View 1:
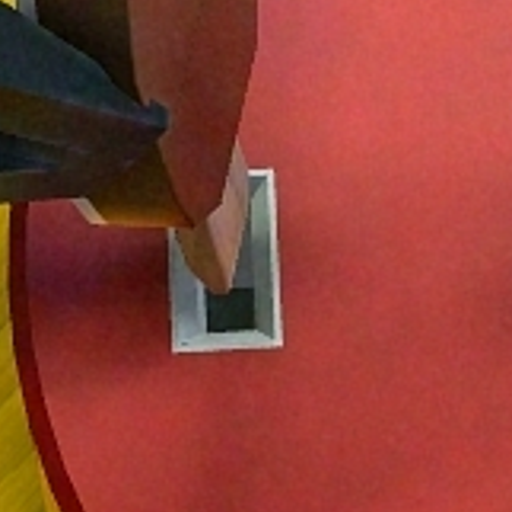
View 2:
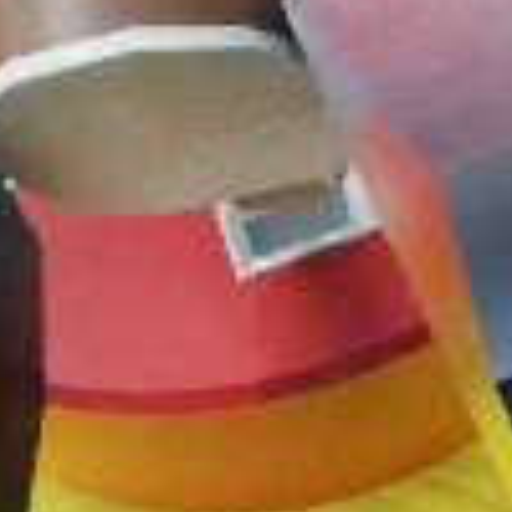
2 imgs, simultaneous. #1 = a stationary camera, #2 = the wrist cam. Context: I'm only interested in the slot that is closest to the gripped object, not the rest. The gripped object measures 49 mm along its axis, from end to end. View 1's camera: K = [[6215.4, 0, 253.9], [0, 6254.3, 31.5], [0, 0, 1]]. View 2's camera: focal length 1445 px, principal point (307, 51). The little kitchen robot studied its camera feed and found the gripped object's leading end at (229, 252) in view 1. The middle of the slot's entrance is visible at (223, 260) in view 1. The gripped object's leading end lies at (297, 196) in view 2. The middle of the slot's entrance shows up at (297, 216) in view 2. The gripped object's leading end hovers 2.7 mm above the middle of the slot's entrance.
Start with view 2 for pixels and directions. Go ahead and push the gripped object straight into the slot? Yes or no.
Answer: No. Swing the gripped object's top 12° right and 9° away from the camera, pivoting on its lower end. Roll it 12° counterclockwise, as seen from its top. Move the gripped object 1 mm left and 1 mm toward the camera. Then guide it straight in.
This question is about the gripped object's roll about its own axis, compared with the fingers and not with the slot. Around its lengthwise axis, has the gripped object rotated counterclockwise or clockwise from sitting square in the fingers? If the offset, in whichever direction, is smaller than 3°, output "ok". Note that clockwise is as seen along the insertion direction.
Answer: clockwise
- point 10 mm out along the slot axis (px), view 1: (216, 207)
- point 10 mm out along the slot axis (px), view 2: (282, 166)
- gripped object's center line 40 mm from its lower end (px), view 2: (123, 55)
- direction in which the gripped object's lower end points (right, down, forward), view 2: [0.28, 0.33, 0.90]
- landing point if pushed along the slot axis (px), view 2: (300, 209)
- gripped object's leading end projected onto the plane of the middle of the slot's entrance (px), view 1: (231, 266)
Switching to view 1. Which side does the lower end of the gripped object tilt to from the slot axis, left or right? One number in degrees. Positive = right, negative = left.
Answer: 7
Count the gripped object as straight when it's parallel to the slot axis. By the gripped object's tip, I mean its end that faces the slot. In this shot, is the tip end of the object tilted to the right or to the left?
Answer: It's tilted to the right.
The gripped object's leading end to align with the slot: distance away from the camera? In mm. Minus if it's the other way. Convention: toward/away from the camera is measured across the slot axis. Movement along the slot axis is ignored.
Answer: 1
